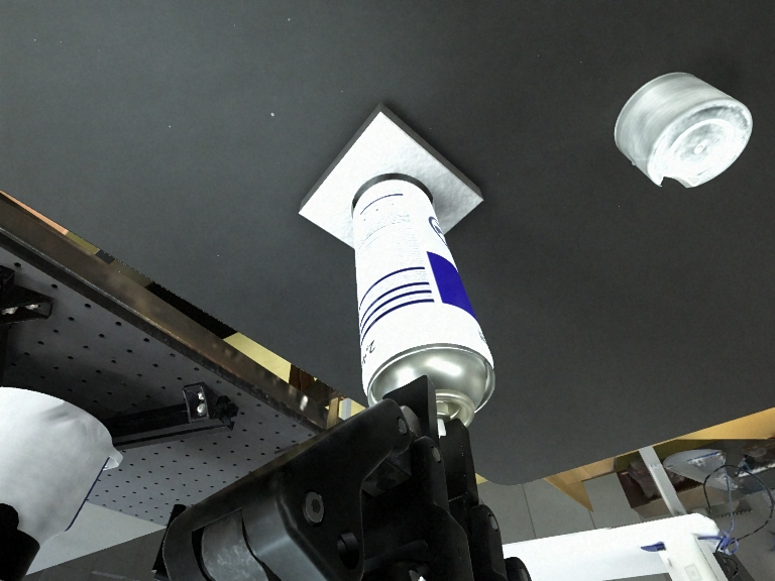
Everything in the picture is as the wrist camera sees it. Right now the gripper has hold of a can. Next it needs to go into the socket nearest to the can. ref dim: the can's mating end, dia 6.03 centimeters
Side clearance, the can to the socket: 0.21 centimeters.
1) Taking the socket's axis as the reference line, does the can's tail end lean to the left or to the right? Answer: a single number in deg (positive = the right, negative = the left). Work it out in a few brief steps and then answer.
Leading end at (392, 215)
50 mm back along its center line: (400, 250)
If it were straight, that would be at (394, 255)
The difference has a component of 6.1 px to the right
At about 1.49 px/mm, that's 6.1 / 1.49 = 4.1 mm
Its tail end leans asin(4.1 / 50) = 5° that way, so its leading end points to the left
Answer: 5
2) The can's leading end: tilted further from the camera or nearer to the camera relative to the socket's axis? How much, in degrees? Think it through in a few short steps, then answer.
Leading end at (392, 215)
50 mm back along its center line: (400, 250)
If it were straight, that would be at (394, 255)
The difference has a component of 4.7 px nearer to the camera
At about 1.18 px/mm, that's 4.7 / 1.18 = 4.0 mm
Its tail end leans asin(4.0 / 50) = 5° that way, so its leading end points further from the camera
Answer: further, 5 degrees
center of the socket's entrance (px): (392, 211)
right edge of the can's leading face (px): (430, 212)
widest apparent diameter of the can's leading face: 76 px
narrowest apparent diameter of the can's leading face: 68 px
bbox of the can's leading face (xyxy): [354, 179, 430, 247]
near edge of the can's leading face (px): (390, 179)
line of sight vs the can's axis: 28 degrees
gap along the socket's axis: 5.1 mm
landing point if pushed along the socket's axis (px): (392, 211)
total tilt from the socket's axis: 7 degrees
